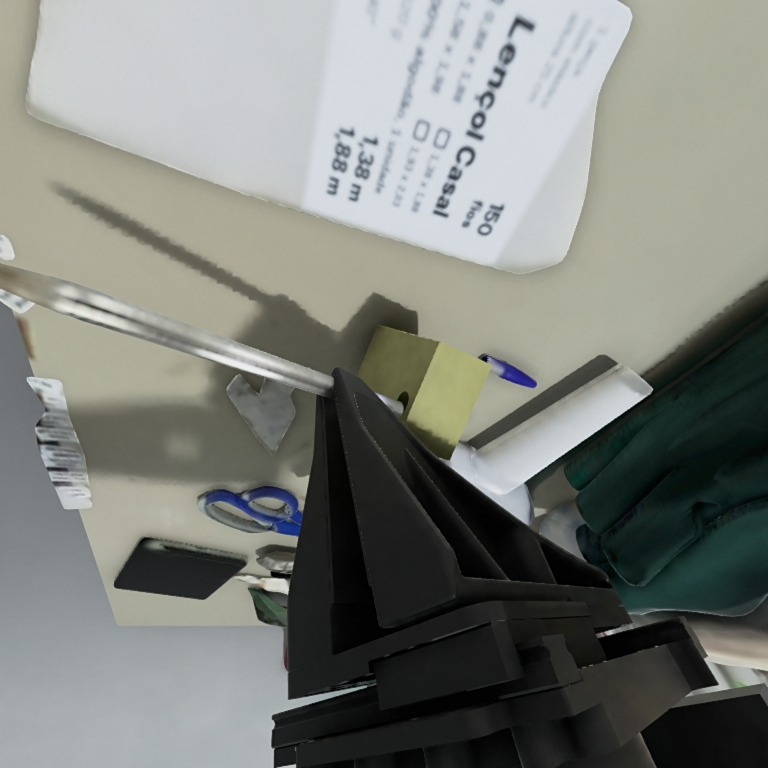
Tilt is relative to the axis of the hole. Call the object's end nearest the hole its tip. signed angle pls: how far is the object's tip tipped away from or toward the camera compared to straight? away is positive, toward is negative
+19.5°
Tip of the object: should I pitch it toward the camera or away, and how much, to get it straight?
Toward, 19.5°
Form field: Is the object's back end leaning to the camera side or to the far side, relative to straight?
The back end leans 19.5° to the camera side.
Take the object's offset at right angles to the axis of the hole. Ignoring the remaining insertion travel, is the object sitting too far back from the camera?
No.
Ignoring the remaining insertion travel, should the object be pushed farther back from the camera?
Yes.
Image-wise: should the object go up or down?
Up
